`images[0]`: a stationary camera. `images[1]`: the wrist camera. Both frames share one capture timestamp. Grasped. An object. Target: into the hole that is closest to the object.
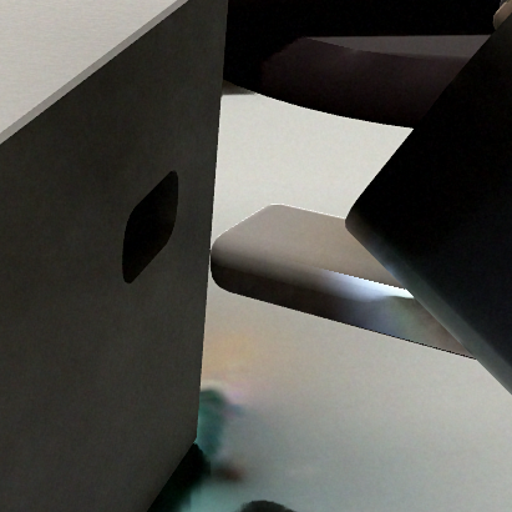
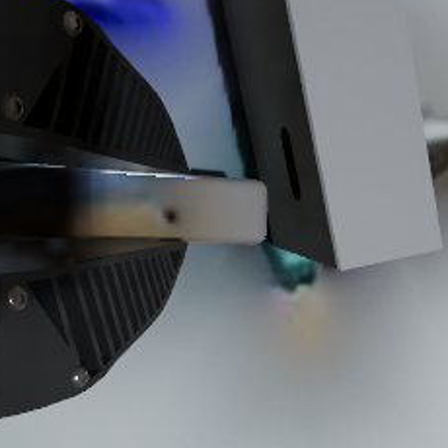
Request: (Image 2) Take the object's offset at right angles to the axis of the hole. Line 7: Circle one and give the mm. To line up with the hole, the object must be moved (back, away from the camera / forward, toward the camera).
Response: Forward, toward the camera, 5.6 mm

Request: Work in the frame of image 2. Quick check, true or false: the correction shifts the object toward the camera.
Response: True

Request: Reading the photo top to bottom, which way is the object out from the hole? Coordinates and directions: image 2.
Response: Toward the bottom

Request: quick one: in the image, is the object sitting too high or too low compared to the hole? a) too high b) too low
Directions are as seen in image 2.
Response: b

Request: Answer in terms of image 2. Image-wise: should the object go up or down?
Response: Up

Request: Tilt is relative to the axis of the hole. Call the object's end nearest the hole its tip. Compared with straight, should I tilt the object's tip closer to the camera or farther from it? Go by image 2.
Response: Closer to the camera.

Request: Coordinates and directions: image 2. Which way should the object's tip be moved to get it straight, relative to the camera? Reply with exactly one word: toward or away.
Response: toward

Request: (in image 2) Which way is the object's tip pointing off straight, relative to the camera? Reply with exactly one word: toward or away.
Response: away

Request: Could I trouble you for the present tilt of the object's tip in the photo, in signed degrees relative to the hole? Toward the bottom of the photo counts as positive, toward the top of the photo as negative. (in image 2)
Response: +13°

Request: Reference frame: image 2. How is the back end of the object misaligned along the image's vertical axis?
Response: Tilted up
